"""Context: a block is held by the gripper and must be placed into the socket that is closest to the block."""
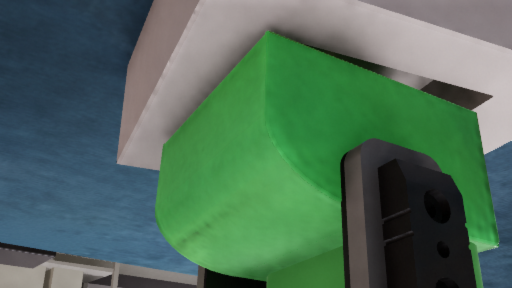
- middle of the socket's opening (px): (323, 126)
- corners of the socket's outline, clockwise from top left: (269, 34), (494, 96), (355, 182), (182, 152)
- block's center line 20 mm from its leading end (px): (308, 196)
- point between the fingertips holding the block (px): (299, 210)
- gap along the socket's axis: 3.3 mm
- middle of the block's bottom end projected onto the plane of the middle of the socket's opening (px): (307, 118)
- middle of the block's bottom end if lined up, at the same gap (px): (324, 136)
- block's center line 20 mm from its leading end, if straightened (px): (311, 196)
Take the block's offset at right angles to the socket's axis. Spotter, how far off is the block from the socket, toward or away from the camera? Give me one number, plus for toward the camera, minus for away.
+5.4 mm
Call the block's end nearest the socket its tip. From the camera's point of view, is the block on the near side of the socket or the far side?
The near side.
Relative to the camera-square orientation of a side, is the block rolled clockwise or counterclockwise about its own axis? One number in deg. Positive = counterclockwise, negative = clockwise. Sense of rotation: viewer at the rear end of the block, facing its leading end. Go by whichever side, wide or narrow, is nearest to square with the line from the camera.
-34.5
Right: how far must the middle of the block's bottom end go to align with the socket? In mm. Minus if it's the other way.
4.4
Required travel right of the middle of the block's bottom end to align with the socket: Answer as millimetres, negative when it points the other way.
4.4
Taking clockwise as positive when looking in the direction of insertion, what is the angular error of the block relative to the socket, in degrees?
5.3°
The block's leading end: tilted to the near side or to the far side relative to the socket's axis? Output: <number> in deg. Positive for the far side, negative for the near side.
1.6
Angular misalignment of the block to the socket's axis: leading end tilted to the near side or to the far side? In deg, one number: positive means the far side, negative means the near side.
1.6
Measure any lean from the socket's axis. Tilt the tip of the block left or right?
Left
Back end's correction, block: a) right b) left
a
